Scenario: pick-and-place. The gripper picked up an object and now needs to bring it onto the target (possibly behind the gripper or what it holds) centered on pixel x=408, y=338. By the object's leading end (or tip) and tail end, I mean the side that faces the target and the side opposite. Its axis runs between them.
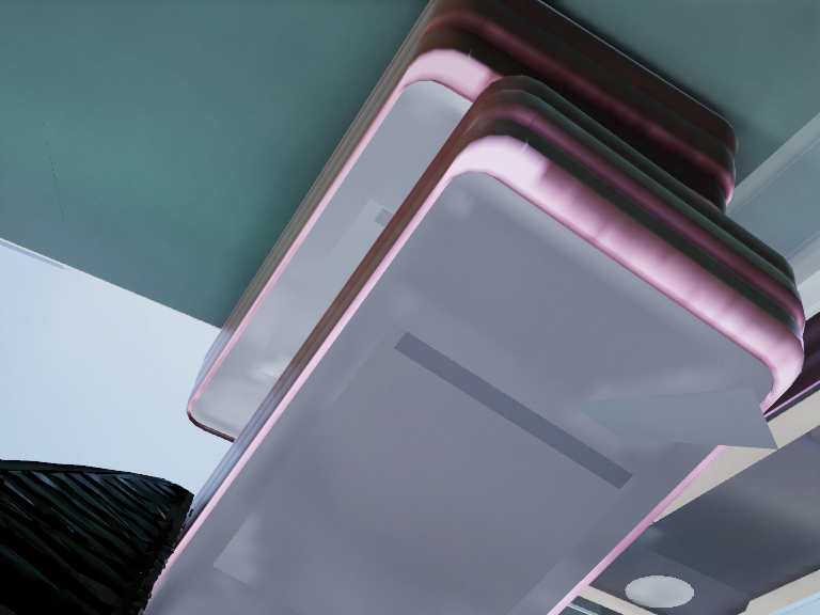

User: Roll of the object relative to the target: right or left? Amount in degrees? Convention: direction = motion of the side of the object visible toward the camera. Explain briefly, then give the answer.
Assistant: Across its leading end, its midline runs from (292, 356) to (567, 523)
Matched to the target, that would run from (291, 358) to (569, 521)
So it's rolled about 1° right
So: Right, 1°

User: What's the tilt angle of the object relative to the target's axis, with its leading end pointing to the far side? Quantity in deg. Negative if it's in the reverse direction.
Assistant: 21

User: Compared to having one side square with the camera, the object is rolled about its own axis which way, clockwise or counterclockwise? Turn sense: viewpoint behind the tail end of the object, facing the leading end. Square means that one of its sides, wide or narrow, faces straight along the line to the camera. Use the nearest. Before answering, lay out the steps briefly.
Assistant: Across its leading end, its midline runs from (292, 356) to (567, 523)
Square to the camera, that would run from (269, 432) to (603, 453)
So it's rolled about 32° clockwise
So: Clockwise

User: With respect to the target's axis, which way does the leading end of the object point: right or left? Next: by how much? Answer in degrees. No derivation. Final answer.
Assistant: Left, 2°

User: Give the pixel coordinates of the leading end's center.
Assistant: (435, 442)

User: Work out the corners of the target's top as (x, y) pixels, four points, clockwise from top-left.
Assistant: (435, 35), (745, 233), (392, 511), (169, 413)

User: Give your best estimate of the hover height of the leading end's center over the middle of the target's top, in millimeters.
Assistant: 20.8 mm

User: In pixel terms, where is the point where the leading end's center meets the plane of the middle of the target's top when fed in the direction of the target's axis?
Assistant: (449, 344)

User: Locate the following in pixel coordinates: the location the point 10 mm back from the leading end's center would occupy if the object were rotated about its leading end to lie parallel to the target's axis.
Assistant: (427, 497)
